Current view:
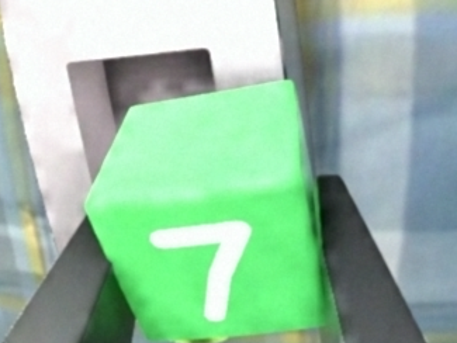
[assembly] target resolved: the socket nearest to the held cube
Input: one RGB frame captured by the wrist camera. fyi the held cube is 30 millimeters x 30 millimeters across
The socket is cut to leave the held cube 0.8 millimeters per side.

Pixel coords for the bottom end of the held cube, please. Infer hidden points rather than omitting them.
(227, 162)
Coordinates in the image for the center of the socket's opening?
(147, 129)
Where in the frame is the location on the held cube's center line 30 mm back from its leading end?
(213, 275)
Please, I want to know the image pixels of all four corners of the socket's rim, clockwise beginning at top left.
(65, 62), (209, 47), (232, 195), (95, 198)
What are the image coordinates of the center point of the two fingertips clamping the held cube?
(218, 190)
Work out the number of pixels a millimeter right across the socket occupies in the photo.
4.6
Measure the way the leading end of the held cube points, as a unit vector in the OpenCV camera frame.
[0.07, -0.34, 0.94]
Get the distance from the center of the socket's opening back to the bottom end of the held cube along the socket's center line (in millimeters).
8.2 mm
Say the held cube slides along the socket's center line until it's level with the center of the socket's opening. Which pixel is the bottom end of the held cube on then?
(235, 146)
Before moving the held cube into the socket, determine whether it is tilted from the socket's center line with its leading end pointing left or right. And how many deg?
left, 7°
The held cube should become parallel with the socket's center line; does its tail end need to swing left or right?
left
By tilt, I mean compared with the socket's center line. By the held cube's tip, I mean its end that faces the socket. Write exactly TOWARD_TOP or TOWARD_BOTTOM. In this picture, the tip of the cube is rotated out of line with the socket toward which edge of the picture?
TOWARD_TOP
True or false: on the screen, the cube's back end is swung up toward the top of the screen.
False
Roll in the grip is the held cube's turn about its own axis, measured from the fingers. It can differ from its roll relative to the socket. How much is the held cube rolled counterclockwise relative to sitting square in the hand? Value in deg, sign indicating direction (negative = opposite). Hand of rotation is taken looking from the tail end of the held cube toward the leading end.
11
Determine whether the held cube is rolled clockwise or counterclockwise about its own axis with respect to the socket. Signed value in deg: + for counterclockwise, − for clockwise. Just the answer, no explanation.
3
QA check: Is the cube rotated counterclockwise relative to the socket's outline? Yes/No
Yes
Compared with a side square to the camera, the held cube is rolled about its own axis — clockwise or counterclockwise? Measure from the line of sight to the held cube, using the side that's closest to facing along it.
counterclockwise
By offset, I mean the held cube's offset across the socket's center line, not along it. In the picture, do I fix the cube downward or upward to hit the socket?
Fix it upward in the picture.
